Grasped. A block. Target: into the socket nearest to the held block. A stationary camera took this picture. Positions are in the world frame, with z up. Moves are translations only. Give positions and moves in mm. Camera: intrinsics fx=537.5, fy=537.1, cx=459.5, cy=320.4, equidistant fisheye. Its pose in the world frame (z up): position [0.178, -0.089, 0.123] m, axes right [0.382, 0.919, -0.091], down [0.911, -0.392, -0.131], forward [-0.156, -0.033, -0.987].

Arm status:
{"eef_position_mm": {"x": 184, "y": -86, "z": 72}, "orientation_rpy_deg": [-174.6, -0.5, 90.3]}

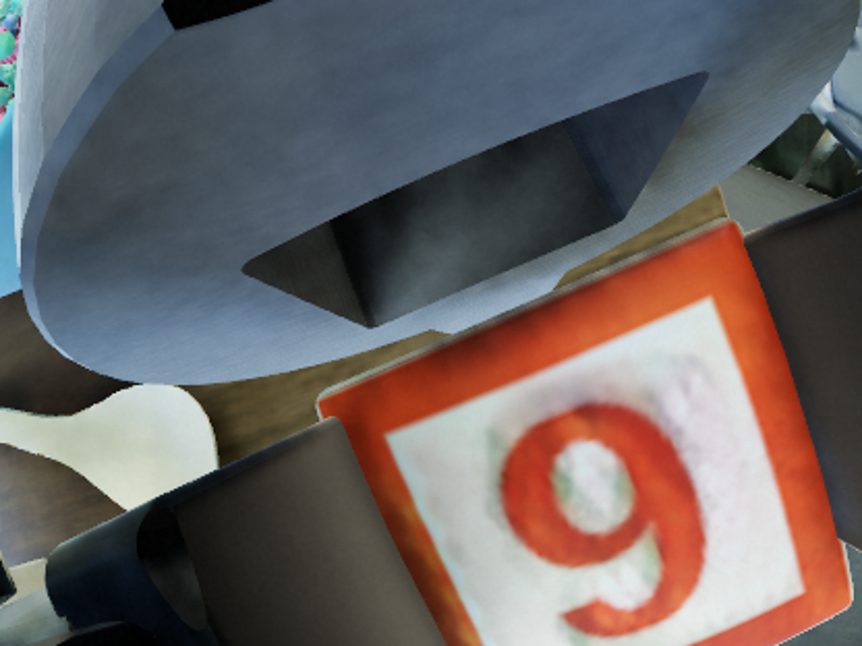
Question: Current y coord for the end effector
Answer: -86 mm
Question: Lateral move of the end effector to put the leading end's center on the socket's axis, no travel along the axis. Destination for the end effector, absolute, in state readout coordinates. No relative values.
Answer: {"x": 184, "y": -86, "z": 72}
